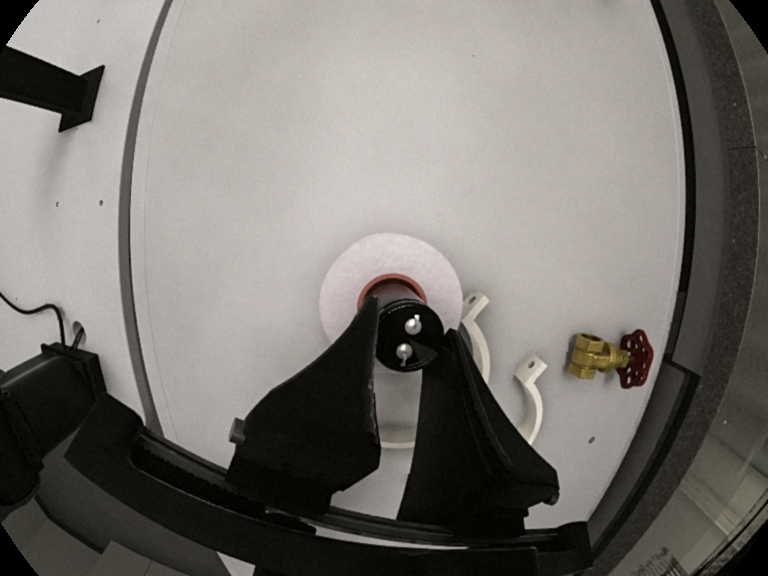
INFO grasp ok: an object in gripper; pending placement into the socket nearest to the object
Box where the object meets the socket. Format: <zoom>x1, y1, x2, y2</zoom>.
<zoom>350, 240, 470, 360</zoom>
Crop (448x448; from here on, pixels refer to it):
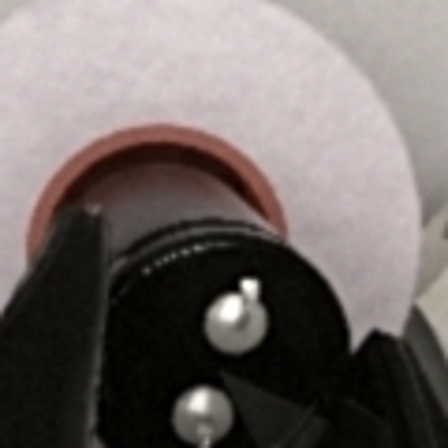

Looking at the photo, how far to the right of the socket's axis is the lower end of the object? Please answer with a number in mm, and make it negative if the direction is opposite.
-0.5

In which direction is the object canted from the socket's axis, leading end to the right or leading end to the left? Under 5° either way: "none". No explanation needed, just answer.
none

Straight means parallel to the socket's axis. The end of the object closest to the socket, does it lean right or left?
It leans left.
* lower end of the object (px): (157, 263)
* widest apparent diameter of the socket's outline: 231 px
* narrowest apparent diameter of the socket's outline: 221 px
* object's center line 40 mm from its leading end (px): (212, 358)
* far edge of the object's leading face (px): (185, 355)
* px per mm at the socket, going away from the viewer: 7.0
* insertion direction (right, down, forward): [-0.05, -0.19, 0.98]
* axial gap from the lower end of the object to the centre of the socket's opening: 3.8 mm
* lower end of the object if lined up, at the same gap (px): (160, 262)
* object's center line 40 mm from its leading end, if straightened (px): (188, 366)
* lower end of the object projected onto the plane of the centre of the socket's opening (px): (155, 256)
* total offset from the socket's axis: 0.5 mm
